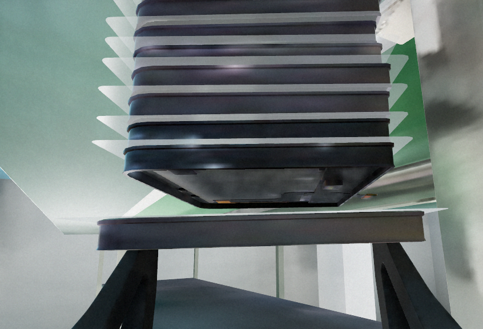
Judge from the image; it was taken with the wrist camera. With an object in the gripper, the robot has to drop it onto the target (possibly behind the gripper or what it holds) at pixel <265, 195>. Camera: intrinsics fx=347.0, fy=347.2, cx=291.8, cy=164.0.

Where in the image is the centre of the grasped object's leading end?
(266,224)
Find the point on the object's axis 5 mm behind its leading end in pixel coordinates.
(266,236)
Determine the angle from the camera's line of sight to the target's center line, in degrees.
82
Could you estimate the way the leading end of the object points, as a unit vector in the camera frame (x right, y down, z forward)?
[-0.03, -0.98, 0.22]
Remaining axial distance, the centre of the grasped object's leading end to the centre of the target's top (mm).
14.9 mm
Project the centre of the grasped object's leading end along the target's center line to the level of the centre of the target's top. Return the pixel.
(266,190)
